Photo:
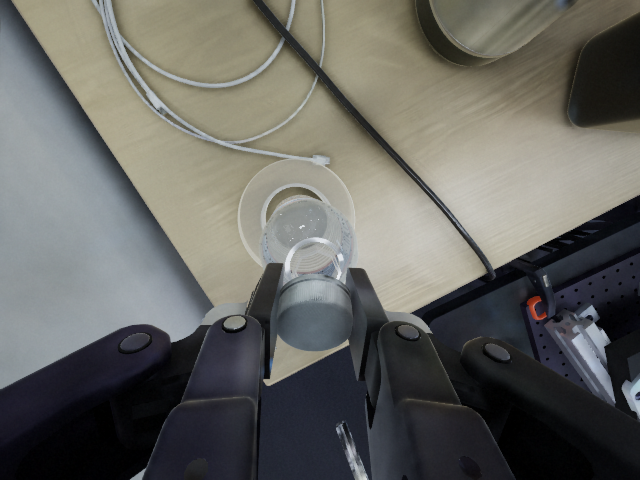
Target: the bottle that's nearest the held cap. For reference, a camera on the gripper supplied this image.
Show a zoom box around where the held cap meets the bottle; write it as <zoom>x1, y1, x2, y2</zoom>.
<zoom>250, 220, 400, 370</zoom>
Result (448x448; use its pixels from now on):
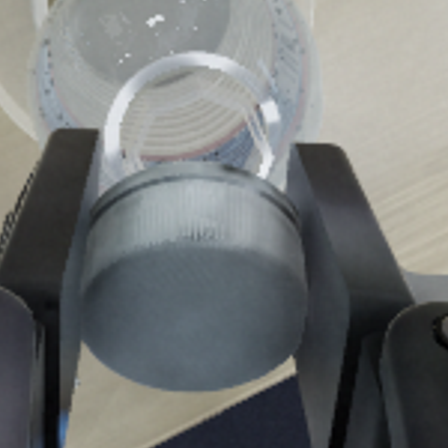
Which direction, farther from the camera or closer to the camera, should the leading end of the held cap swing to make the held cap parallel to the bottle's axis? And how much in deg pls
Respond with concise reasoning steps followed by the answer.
If it were straight, the held cap would be seen about 26° from end-on
It's seen about 46° from end-on
Its back end leans 46 - 26 = 20° farther from the camera, so its leading end points closer to the camera
=> 20° farther
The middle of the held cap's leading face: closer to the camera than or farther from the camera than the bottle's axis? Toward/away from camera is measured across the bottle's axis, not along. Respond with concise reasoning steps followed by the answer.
Leading end at (193, 245), bottle at (200, 160)
Gap along the axis ≈ 23.9 mm
Pushed straight on, it lands at (178, 179)
Its miss has a component of 12.6 px farther from the camera
Scale that way ≈ 5.94 px/mm
Offset = 12.6 / 5.94 = 2.1 mm
=> Farther
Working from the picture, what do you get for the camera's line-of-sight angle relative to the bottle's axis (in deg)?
20
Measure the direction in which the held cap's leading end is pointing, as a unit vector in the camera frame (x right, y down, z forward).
[-0.02, -0.53, 0.85]
